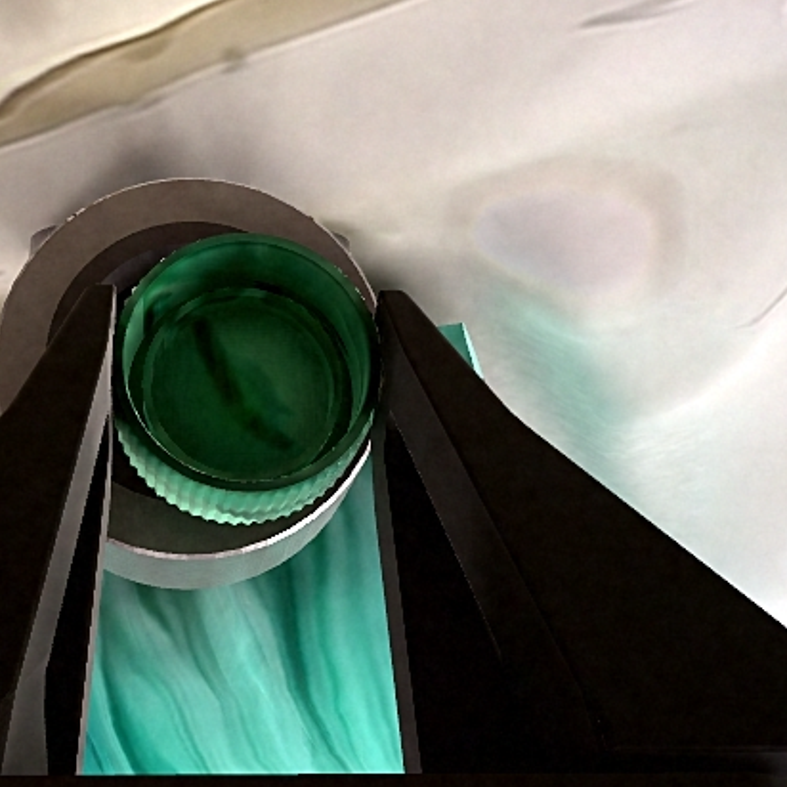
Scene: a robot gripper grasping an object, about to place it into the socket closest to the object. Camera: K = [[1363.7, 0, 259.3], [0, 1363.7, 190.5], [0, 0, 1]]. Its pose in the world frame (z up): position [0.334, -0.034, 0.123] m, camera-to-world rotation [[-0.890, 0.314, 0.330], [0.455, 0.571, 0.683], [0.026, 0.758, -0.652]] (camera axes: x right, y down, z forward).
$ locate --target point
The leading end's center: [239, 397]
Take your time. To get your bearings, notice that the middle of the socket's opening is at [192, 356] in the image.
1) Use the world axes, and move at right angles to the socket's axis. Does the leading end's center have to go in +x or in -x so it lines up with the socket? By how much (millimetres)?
+x, 3.6 mm
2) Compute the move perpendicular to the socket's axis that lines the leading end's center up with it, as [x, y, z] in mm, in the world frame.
[3.6, -5.2, -9.2]
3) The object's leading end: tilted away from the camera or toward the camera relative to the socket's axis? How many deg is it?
away, 0.1°
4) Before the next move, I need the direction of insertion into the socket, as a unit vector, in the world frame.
[0.48, 0.83, -0.28]
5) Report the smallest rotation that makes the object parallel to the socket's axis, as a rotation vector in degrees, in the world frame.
[0, 0, 0]
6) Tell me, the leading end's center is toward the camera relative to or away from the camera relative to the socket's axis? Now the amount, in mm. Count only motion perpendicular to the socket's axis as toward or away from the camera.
toward, 8.9 mm
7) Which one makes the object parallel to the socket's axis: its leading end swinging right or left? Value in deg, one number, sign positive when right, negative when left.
0.5
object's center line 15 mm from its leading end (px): [246, 362]
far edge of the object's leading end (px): [251, 279]
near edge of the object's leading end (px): [226, 525]
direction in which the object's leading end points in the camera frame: [-0.07, 0.41, 0.91]
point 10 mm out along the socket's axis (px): [194, 332]
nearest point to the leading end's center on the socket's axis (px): [194, 324]
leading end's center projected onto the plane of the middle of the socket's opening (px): [234, 425]
